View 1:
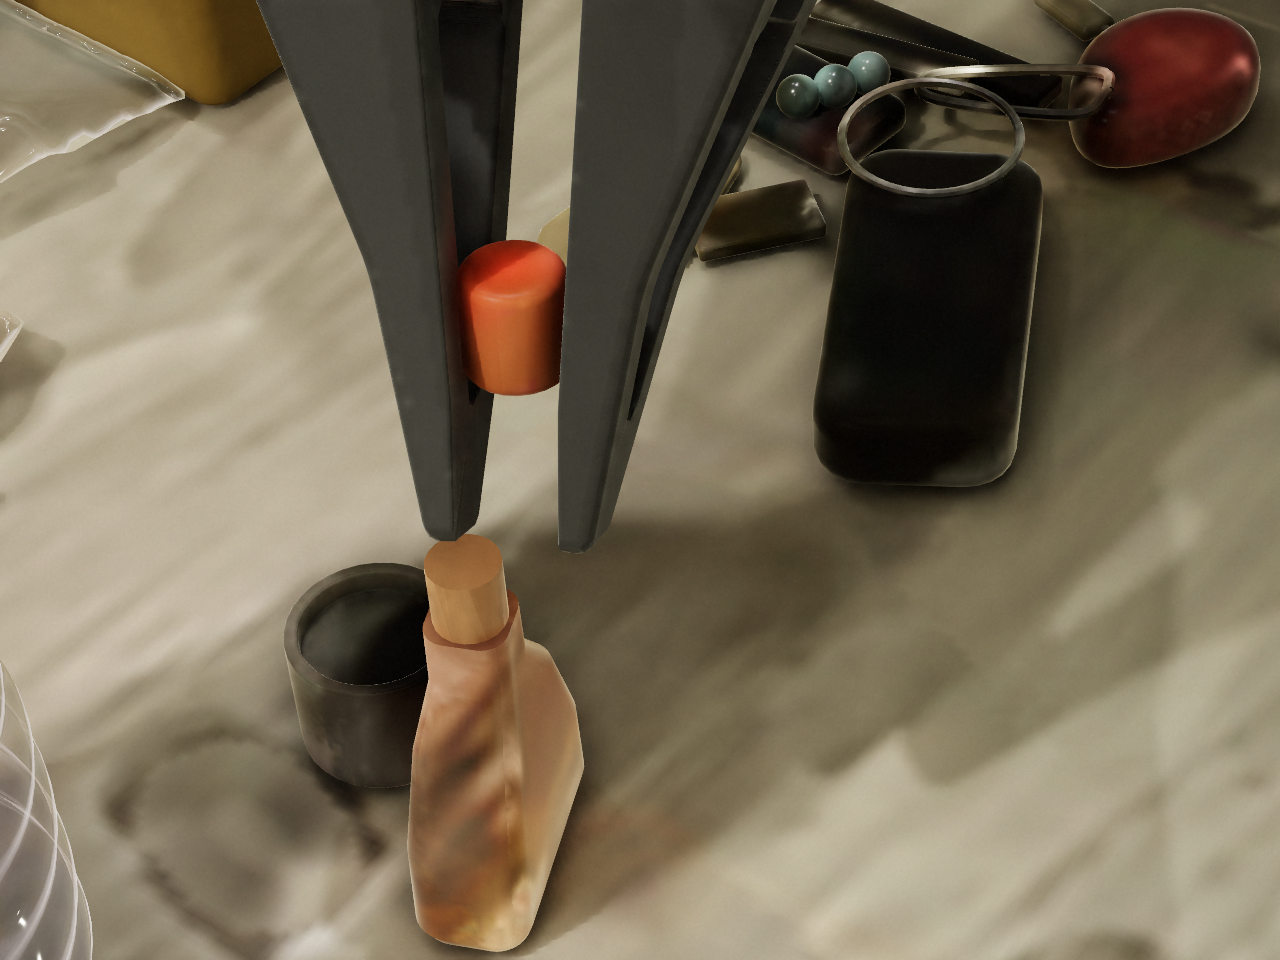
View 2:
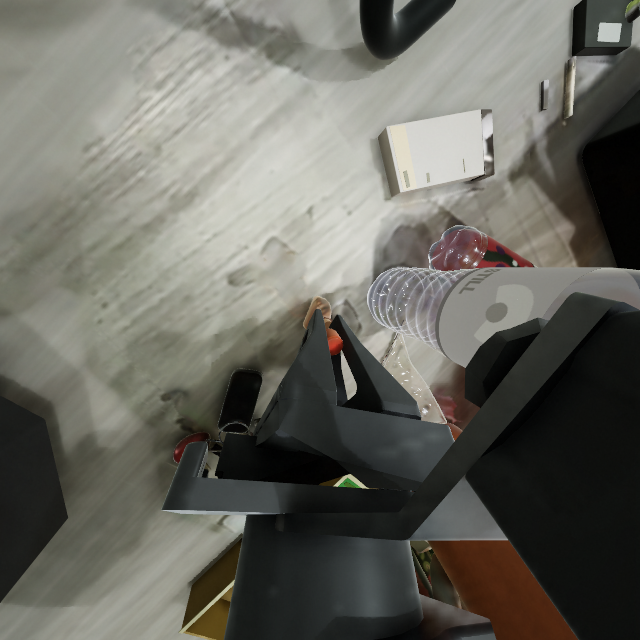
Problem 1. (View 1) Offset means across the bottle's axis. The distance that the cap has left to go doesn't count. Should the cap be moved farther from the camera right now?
Yes
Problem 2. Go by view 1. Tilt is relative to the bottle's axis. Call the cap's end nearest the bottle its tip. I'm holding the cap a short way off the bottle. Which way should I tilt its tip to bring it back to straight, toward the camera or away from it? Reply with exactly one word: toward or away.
away
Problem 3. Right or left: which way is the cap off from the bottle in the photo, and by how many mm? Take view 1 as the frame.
Right, 9 mm
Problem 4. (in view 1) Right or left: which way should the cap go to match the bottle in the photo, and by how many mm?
Left, 9 mm
